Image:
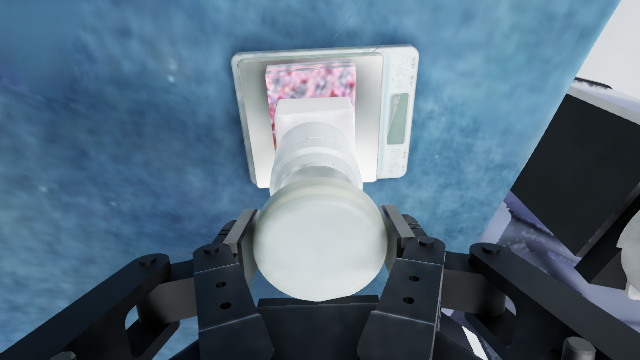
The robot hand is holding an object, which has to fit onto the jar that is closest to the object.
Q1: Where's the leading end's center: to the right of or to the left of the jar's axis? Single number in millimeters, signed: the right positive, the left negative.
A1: +0.3
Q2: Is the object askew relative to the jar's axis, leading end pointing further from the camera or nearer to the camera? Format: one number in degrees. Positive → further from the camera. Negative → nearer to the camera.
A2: +6
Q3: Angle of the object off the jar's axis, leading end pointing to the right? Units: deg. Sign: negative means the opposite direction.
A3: +2
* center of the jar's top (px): (317, 200)
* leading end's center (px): (319, 234)
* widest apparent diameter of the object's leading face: 127 px
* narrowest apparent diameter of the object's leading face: 107 px
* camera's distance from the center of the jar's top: 16.9 cm
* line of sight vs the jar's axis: 34 degrees
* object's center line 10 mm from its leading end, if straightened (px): (320, 250)
